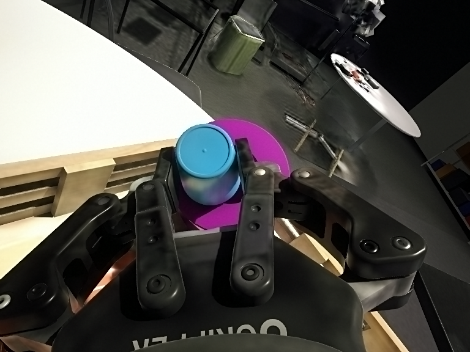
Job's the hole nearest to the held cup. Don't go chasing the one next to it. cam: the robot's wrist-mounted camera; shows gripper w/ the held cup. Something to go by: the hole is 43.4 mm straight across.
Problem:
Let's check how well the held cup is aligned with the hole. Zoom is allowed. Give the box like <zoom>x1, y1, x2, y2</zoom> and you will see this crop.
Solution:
<zoom>100, 80, 300, 280</zoom>
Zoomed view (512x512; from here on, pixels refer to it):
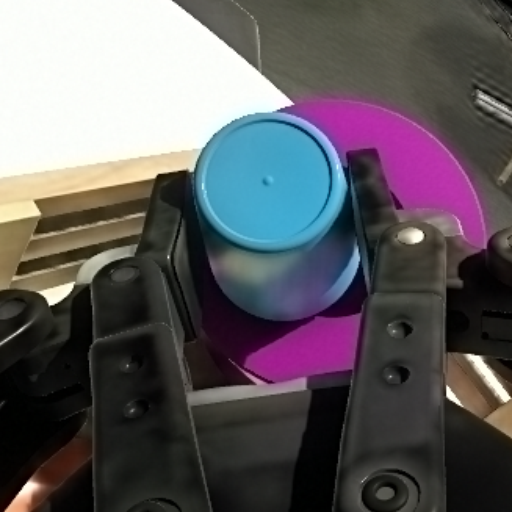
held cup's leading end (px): x=285, y=245
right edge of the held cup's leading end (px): x=360, y=238
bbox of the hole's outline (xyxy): [253, 165, 411, 317]
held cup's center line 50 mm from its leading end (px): x=268, y=185
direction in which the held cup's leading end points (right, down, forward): [-0.01, 0.25, 0.97]
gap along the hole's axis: 3.3 mm
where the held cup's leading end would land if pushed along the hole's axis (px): x=285, y=249
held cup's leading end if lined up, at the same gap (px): x=332, y=236
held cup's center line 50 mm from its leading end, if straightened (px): x=270, y=180
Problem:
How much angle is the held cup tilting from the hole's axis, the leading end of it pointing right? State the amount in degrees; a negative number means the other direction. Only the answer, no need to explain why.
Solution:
1
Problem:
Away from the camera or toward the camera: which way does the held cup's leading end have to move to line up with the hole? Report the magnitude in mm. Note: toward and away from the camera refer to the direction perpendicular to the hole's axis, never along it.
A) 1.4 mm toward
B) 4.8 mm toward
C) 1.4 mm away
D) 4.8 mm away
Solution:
C
